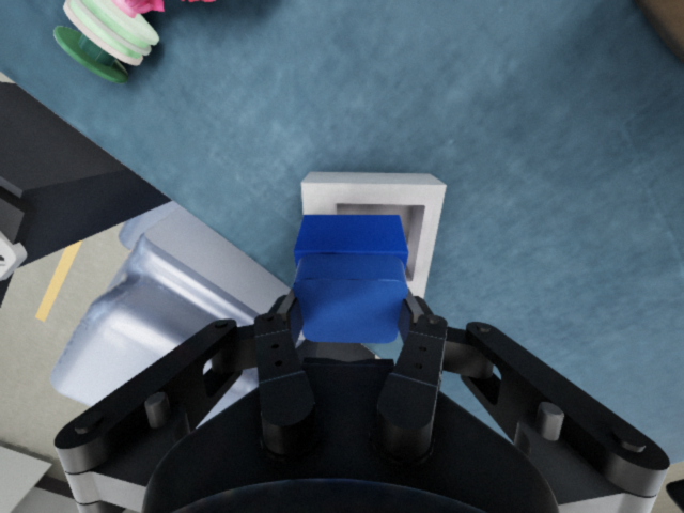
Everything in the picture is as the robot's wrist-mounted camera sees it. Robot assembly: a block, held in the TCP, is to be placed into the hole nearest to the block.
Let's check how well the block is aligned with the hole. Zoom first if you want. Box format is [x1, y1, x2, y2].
[260, 160, 510, 410]
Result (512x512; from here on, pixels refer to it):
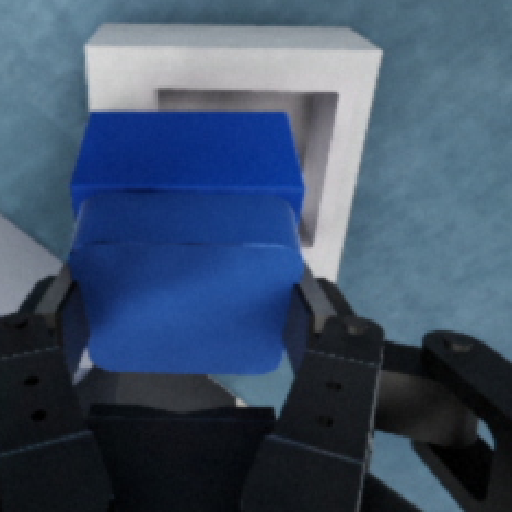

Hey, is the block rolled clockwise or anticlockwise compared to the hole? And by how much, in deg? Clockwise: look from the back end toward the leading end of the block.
Anticlockwise, 1.1°

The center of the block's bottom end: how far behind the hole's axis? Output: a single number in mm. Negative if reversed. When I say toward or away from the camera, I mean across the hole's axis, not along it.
-2.5

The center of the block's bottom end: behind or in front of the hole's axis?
In front

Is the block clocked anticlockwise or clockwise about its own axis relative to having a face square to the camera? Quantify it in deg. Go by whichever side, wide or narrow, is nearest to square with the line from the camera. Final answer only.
Anticlockwise, 0.6°

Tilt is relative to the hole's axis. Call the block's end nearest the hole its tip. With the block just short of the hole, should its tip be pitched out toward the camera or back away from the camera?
Back away from the camera

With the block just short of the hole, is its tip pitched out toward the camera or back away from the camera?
Out toward the camera

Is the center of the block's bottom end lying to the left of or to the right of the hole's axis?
Left

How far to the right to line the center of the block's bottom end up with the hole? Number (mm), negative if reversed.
+19.5

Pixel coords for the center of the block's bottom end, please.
x=187, y=186

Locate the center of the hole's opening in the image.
x=238, y=174

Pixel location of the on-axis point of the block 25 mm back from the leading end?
x=186, y=235

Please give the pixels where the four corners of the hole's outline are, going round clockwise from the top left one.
x=152, y=87, x=339, y=91, x=313, y=248, x=153, y=243

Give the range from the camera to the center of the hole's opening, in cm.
19.9 cm

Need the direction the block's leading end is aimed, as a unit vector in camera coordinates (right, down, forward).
[0.04, -0.66, 0.75]

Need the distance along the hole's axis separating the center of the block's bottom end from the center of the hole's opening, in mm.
11.6 mm

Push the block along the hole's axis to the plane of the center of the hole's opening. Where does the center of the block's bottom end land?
x=187, y=172

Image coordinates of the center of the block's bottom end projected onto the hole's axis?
x=241, y=187
